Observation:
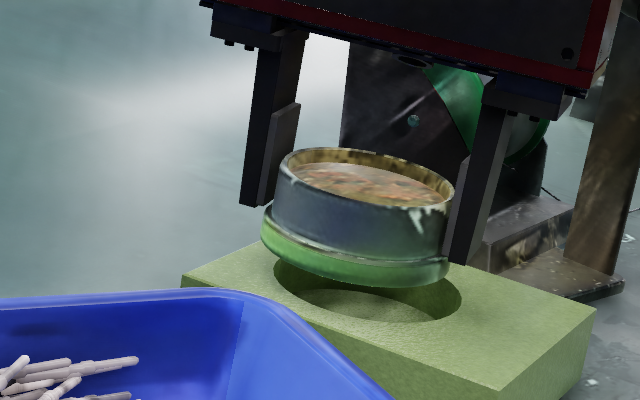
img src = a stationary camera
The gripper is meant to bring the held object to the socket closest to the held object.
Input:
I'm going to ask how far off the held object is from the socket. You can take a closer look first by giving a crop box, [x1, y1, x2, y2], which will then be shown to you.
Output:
[150, 10, 540, 400]
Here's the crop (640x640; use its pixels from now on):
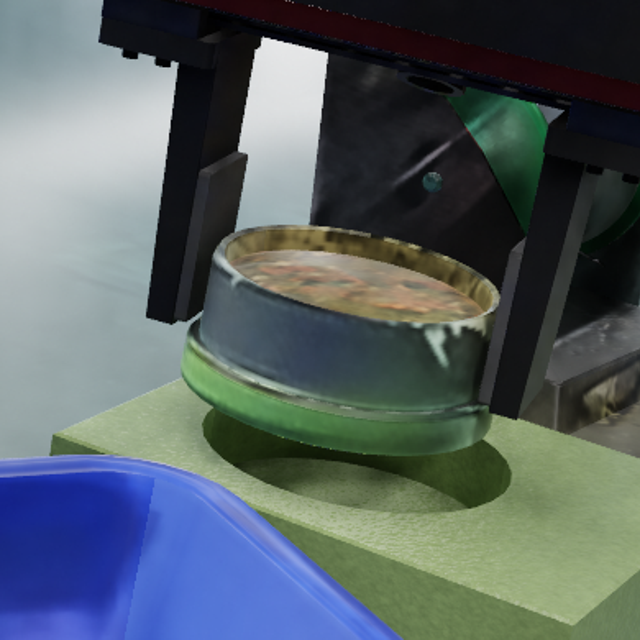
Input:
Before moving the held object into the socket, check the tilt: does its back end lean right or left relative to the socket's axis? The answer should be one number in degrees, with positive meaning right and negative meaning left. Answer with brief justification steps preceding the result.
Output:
Bottom at (335, 396)
30 mm back along its center line: (358, 276)
If it were straight, that would be at (356, 275)
The difference has a component of 2.1 px right
At about 4.34 px/mm, that's 2.1 / 4.34 = 0.5 mm
Its back end leans asin(0.5 / 30) = 1° that way, so its bottom points left
Answer: +1
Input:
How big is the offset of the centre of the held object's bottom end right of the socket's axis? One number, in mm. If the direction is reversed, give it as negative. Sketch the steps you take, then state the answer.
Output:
Bottom at (335, 396), socket at (357, 448)
Gap along the axis ≈ 13.8 mm
Pushed straight in, it lands at (325, 450)
Its miss has a component of 30.6 px left
Scale that way ≈ 4.22 px/mm
Offset = 30.6 / 4.22 = 7.3 mm
Answer: -7.3
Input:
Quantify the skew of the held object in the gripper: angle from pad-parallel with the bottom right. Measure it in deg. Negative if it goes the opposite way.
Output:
0
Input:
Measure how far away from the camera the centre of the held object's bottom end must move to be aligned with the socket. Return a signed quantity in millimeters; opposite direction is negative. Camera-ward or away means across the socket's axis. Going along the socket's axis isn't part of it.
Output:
+5.5
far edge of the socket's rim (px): (365, 396)
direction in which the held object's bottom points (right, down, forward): [-0.17, 0.93, 0.31]
